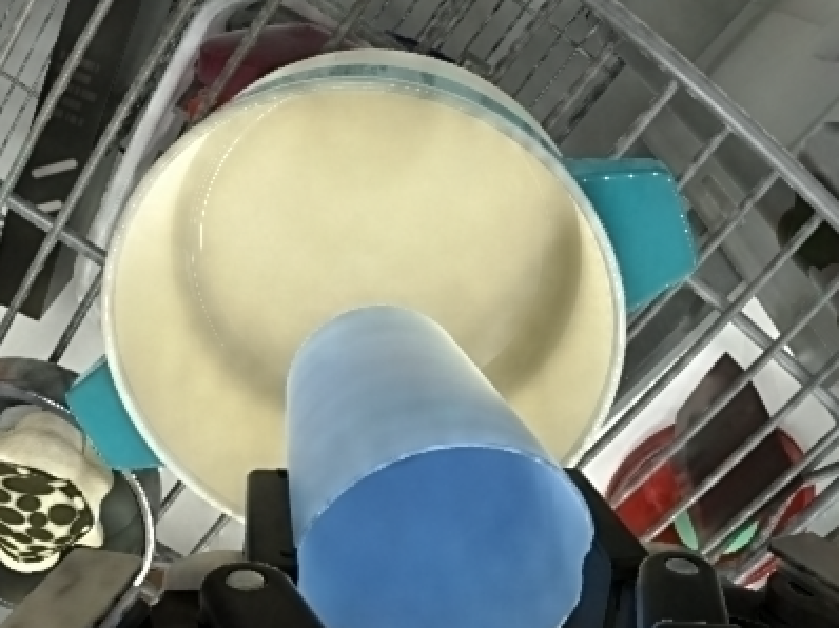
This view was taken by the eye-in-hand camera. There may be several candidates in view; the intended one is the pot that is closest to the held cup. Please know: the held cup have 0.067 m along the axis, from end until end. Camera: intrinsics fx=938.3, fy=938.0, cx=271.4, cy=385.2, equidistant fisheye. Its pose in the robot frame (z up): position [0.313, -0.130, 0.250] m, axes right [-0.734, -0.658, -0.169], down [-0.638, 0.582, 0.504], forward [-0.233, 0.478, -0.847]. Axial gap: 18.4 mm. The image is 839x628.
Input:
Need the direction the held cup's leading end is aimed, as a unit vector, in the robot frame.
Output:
[0.13, 0.21, -0.97]

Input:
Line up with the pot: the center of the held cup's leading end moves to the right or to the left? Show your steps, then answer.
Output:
Leading end at (374, 385), pot at (357, 347)
Gap along the axis ≈ 18.4 mm
Pushed straight in, it lands at (380, 344)
Its miss has a component of 21.9 px to the right
Scale that way ≈ 4.35 px/mm
Offset = 21.9 / 4.35 = 5.0 mm
So: Left

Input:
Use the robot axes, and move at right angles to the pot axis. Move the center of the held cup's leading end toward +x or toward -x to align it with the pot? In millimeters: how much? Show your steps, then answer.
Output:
Move to the right ≈ -5.0 mm, along [-0.81, -0.59, 0.00]
Move away from the viewer ≈ 1.7 mm, along [-0.59, 0.81, 0.00]
x: -5.0 × -0.81 + 1.7 × -0.59 = 3.0 mm
So: 3.0 mm +x

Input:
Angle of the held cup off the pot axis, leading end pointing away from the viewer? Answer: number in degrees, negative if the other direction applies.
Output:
5

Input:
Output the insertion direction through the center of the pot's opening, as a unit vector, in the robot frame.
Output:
[0.00, 0.00, -1.00]

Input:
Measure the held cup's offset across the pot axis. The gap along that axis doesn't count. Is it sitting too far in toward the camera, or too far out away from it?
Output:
Too far in toward the camera

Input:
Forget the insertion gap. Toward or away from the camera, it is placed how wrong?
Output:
Too much toward the camera
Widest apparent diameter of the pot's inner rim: 508 px
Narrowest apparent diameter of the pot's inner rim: 452 px
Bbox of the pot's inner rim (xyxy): [109, 91, 615, 547]
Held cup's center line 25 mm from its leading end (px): (396, 444)
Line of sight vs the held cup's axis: 29 degrees
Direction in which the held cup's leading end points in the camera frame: [-0.07, -0.45, 0.89]
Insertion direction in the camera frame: [0.17, -0.50, 0.85]
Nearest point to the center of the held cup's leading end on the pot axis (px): (350, 387)
